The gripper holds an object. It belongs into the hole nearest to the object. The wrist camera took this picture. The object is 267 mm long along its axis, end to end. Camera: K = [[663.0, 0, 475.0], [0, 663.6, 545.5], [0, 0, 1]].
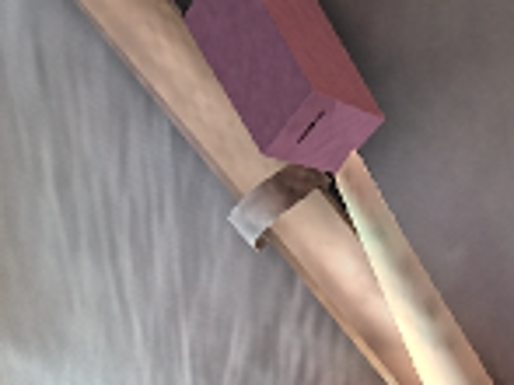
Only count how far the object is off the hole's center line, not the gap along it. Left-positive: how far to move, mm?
3.8 mm
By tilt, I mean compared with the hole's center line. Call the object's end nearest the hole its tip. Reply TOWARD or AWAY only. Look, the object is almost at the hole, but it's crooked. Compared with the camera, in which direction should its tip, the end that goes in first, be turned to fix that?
TOWARD
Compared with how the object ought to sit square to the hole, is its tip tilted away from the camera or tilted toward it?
Away from the camera
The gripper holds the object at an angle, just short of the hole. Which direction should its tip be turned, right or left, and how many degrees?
Left, 2 degrees
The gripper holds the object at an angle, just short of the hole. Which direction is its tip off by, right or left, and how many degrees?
Right, 2 degrees
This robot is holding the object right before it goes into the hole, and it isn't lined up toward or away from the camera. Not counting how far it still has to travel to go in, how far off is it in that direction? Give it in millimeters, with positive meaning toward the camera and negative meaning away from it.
-3.4 mm
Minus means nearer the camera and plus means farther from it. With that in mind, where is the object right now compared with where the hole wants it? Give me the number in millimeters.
+3.4 mm
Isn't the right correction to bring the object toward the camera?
Yes
